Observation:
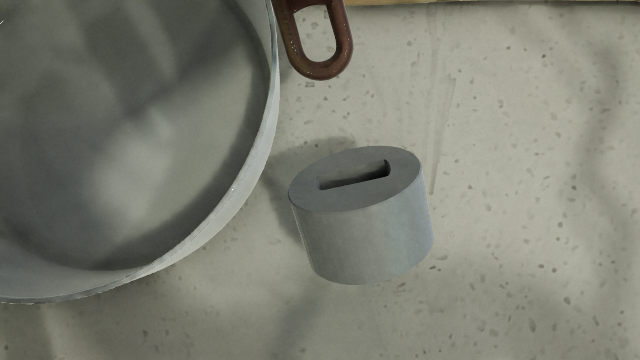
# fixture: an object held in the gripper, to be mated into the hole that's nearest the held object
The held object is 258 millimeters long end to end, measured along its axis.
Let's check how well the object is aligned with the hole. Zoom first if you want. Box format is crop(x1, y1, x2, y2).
crop(170, 0, 500, 330)
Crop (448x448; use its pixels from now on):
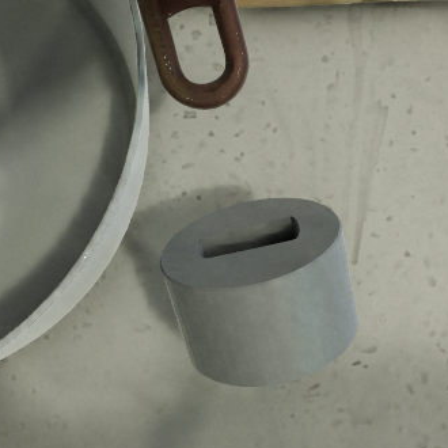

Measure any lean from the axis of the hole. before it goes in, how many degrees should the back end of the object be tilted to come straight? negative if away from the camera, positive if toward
+17°

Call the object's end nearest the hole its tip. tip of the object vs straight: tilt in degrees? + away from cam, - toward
-17°

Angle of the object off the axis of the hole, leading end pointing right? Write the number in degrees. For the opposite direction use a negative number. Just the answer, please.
1

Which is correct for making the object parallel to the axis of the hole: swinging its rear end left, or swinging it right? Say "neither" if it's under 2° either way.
neither

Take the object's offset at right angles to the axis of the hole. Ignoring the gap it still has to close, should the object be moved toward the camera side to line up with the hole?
No

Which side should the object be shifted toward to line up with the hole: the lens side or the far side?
the far side

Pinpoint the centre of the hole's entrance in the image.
[248, 238]

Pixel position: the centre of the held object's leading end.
[215, 108]

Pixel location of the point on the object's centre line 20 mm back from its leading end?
[192, 19]

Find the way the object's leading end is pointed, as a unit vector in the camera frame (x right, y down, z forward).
[0.26, 0.95, 0.16]

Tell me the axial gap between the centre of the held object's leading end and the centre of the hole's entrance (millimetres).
35.0 mm

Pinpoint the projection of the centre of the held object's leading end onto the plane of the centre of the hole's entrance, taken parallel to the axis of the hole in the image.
[248, 242]
